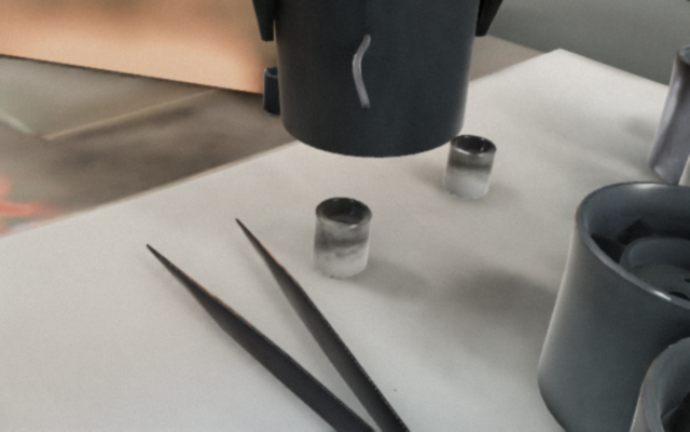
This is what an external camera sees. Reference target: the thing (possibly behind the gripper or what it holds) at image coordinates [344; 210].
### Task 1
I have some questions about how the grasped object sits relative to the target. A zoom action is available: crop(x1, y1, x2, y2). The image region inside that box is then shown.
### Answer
crop(160, 0, 540, 380)
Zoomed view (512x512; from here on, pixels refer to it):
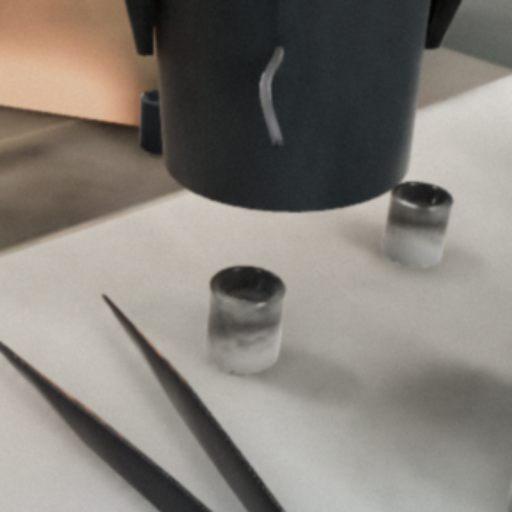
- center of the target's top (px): (248, 283)
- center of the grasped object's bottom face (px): (286, 156)
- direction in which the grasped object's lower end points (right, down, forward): [-0.01, 0.85, 0.53]
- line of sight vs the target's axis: 59°
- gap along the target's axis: 32 mm
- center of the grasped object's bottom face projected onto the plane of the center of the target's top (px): (271, 285)
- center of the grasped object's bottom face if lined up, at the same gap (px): (260, 154)
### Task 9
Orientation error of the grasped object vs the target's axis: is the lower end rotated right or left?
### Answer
right
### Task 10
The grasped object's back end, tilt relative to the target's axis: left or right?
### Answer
left
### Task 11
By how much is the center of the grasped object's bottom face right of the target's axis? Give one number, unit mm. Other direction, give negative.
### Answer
5
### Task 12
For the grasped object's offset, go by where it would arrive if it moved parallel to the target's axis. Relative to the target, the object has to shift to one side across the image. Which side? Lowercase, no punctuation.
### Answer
left
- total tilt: 4°
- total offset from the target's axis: 5 mm
